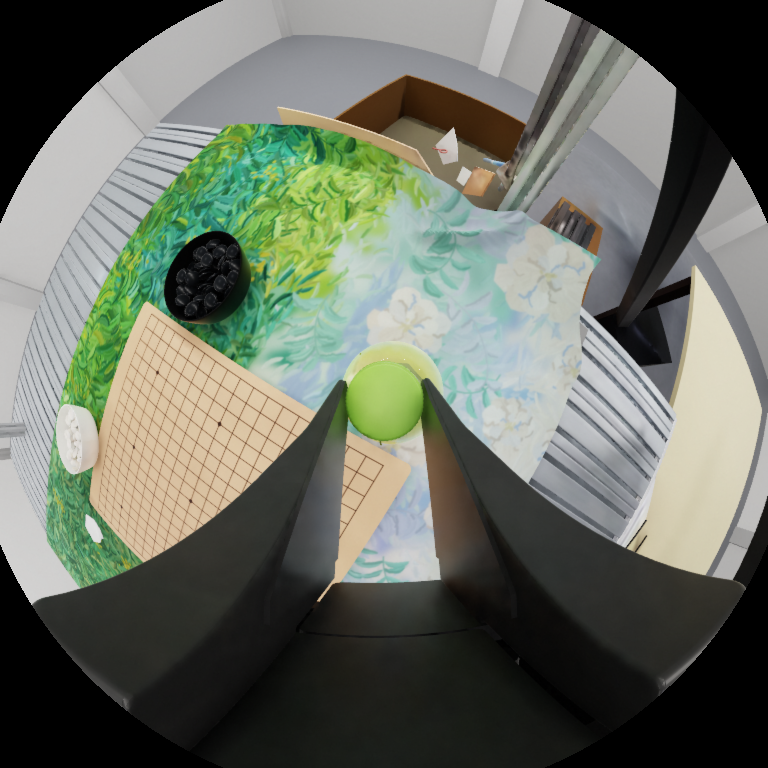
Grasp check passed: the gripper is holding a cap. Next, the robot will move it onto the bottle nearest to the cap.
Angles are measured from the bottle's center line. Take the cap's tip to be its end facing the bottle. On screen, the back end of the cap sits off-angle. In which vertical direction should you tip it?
Up

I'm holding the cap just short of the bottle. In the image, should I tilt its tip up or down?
Down

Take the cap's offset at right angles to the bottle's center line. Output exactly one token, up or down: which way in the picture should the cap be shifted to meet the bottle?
up

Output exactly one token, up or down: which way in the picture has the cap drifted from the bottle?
down

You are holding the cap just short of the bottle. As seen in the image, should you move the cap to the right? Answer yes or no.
Yes

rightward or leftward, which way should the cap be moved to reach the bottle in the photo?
rightward

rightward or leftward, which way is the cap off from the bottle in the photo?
leftward
